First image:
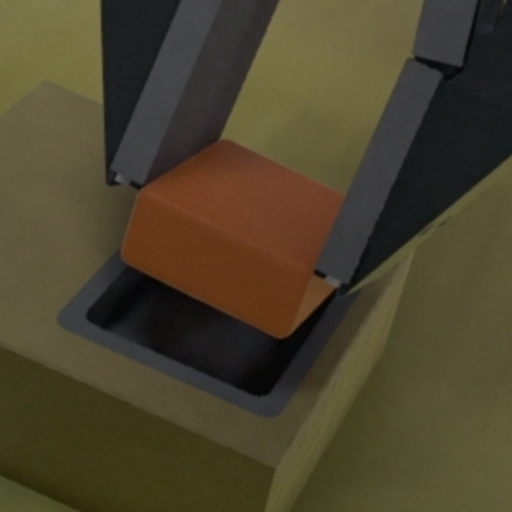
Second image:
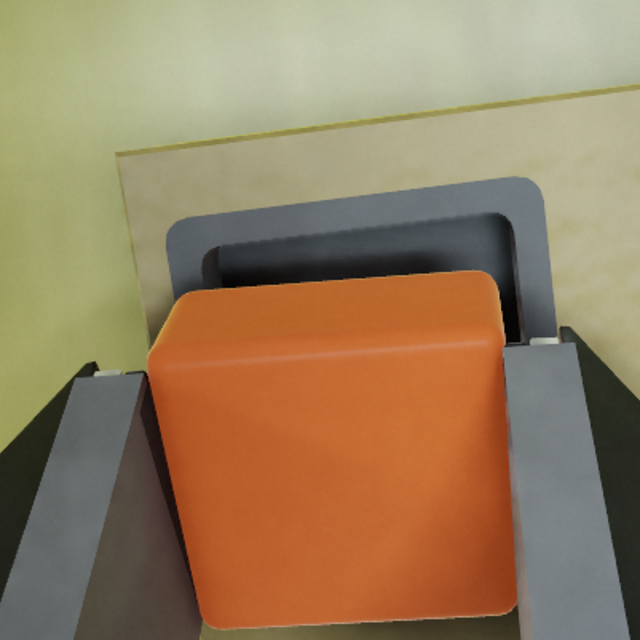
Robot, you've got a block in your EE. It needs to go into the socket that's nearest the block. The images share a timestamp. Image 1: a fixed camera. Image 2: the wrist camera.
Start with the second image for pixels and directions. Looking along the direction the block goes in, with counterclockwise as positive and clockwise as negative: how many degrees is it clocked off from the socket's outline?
-2°

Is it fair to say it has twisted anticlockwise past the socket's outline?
No

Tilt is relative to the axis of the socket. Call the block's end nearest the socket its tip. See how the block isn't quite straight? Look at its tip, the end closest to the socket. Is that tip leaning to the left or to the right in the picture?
Left

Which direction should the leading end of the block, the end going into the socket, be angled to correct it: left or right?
right

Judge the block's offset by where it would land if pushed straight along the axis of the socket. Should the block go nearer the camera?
Yes

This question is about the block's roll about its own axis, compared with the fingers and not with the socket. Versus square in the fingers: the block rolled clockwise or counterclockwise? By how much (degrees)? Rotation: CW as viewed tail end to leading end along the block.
0 degrees

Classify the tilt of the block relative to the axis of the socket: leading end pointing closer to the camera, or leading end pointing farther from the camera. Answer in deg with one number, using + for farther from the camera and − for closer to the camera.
-14

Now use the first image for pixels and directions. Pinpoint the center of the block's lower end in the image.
[239, 268]

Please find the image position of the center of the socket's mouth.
[219, 298]

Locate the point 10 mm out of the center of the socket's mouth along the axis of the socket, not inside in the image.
[227, 256]

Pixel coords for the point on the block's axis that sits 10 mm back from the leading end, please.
[256, 219]

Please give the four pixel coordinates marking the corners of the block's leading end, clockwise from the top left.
[113, 262], [201, 201], [351, 274], [282, 346]

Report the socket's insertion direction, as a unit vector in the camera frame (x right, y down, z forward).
[-0.27, 0.76, 0.59]

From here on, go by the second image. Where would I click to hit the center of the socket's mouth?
[374, 382]

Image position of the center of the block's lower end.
[351, 413]

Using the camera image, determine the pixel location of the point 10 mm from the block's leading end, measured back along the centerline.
[344, 468]

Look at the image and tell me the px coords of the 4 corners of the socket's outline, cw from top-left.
[197, 248], [511, 209], [544, 511], [245, 543]

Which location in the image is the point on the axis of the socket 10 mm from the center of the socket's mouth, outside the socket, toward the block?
[368, 408]

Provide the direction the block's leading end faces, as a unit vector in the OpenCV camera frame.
[0.03, -0.42, 0.91]

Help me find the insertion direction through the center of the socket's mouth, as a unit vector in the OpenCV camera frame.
[0.03, -0.18, 0.98]

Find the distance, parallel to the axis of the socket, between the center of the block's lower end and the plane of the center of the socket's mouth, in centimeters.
0.7 cm

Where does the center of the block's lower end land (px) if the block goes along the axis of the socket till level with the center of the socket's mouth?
[356, 393]

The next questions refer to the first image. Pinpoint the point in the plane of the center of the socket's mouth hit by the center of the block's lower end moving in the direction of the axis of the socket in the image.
[232, 299]
